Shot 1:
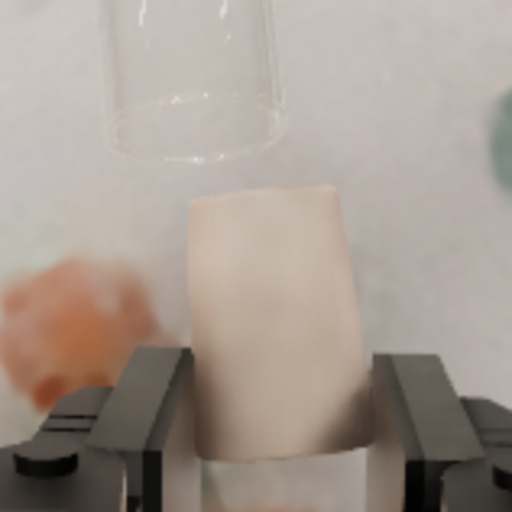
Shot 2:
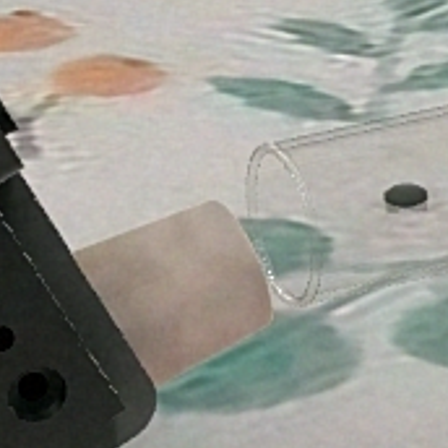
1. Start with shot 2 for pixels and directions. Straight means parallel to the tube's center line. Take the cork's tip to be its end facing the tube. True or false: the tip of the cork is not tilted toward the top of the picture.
False
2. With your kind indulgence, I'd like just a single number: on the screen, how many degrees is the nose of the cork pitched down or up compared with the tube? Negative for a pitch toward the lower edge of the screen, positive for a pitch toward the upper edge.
+12°
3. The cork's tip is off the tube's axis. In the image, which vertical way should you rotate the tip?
Down
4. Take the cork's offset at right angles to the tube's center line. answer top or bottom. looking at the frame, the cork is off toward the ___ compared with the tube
bottom
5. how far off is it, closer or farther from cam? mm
closer, 5.5 mm
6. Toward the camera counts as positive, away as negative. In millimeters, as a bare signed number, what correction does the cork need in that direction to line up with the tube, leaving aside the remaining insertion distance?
-5.5
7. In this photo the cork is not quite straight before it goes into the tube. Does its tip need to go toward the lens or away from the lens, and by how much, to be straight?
Away from the lens, 6°
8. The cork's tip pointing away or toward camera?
toward
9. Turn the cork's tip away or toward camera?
away
